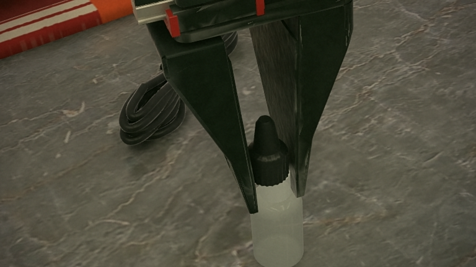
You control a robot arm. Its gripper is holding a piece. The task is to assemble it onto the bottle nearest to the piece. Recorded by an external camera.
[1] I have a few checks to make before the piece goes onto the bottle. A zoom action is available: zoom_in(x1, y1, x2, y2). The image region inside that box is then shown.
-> zoom_in(210, 80, 320, 190)
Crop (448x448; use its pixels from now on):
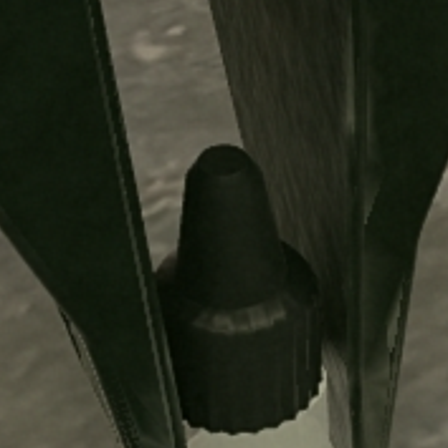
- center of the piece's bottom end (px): (238, 379)
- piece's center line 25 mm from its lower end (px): (223, 164)
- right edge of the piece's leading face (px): (323, 374)
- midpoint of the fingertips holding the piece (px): (219, 418)
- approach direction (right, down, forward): [0.07, 0.76, 0.64]
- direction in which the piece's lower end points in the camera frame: [0.07, 0.77, 0.63]

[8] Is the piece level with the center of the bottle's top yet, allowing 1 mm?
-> yes
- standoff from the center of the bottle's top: 0.0008 m
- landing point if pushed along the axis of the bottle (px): (239, 385)

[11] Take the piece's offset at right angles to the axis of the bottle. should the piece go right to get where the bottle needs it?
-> yes

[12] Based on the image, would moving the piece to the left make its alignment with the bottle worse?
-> Yes

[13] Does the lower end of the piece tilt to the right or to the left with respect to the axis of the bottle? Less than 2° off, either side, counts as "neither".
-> neither

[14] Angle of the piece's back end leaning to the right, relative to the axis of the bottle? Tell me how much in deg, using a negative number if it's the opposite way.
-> -1

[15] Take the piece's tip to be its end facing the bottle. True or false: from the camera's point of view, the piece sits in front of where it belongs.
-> True
